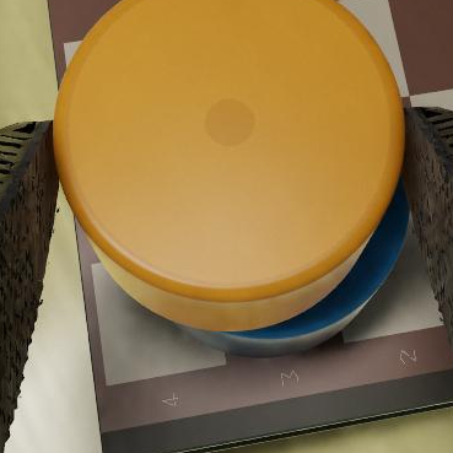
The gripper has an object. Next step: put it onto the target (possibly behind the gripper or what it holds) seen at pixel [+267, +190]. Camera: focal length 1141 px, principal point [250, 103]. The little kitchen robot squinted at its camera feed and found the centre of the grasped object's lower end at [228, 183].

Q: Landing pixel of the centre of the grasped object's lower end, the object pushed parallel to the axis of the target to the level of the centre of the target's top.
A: [228, 189]

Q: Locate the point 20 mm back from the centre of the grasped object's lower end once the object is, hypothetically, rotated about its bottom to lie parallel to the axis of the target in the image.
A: [229, 153]

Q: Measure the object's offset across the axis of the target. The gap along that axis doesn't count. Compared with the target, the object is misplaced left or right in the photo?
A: Left

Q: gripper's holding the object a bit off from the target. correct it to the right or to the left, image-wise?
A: to the right

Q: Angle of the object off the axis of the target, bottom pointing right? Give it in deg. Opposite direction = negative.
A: 0

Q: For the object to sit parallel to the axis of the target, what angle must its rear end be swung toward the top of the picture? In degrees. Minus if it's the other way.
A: 0

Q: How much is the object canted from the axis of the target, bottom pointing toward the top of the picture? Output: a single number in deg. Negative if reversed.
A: 0

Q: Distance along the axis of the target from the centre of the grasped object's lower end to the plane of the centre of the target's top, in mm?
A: Hard to tell when looking along the axis: probably 0 to 7 mm. A side view would help.
